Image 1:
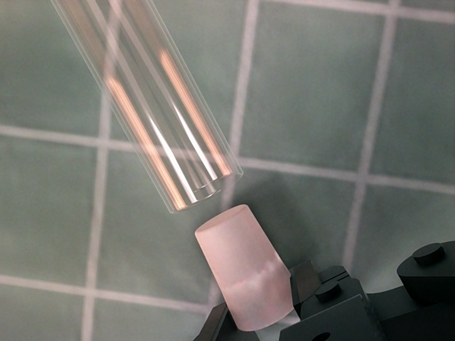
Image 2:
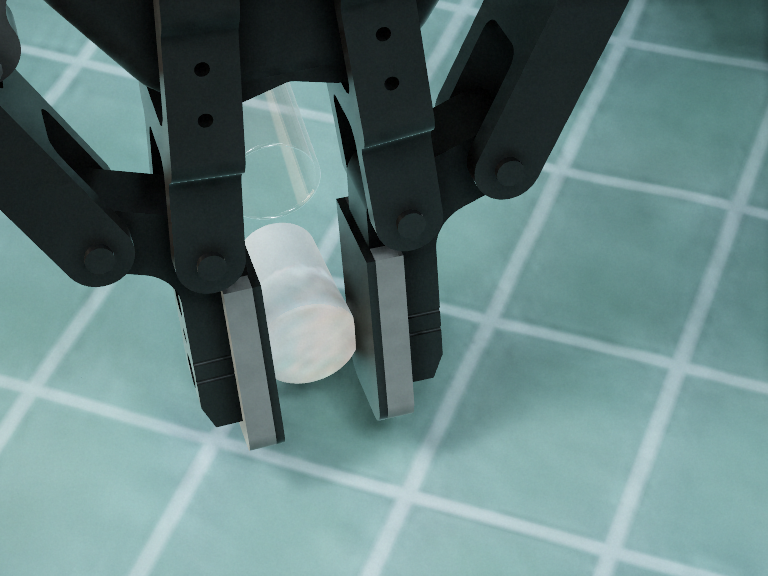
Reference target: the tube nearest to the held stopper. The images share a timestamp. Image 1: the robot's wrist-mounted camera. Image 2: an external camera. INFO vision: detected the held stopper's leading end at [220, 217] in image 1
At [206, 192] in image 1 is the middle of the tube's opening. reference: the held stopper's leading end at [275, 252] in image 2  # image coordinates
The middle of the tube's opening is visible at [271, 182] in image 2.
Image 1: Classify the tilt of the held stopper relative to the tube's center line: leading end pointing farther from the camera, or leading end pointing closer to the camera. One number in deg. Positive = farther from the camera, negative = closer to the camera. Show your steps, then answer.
Leading end at [220, 217]
20 mm back along its center line: [255, 283]
If it were straight, that would be at [255, 281]
The difference has a component of 2.0 px closer to the camera
At about 1.42 px/mm, that's 2.0 / 1.42 = 1.4 mm
Its back end leans asin(1.4 / 20) = 4° that way, so its leading end points farther from the camera
Answer: 4
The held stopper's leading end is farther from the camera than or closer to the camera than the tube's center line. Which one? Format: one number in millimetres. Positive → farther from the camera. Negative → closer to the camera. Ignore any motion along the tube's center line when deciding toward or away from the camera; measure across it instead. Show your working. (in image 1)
Image 1: leading end at [220, 217], tube at [206, 192]
Image 2: leading end at [275, 252], tube at [271, 182]
Let g be the gap along the axis, d the offset away from image 1's camera, and s the offset to the right in image 1
s ≈ -0.1 mm
In image 1 it looks 7.5 mm out along the axis: 0.99 g - 0.15 d = 7.5
In image 2 it looks 13.4 mm out along the axis: 0.68 g + 0.69 d + 0.25 s = 13.4
Solving: g = 9.2 mm, d = 10.4 mm
Answer: 10.4
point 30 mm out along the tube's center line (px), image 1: [264, 298]
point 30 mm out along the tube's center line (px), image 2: [306, 286]
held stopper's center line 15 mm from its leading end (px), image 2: [292, 301]
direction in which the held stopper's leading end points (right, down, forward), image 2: [-0.26, -0.63, 0.73]
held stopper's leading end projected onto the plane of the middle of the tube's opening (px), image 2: [265, 222]
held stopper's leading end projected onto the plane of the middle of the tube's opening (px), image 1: [203, 187]
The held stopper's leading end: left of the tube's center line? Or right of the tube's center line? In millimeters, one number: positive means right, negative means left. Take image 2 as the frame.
-3.6
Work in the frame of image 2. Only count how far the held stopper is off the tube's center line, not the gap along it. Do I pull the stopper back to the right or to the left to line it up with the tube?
right
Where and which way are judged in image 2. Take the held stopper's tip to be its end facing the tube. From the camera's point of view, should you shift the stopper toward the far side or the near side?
The near side
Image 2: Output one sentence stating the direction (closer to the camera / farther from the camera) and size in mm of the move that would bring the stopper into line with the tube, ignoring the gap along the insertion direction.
Move it 9.8 mm closer to the camera.
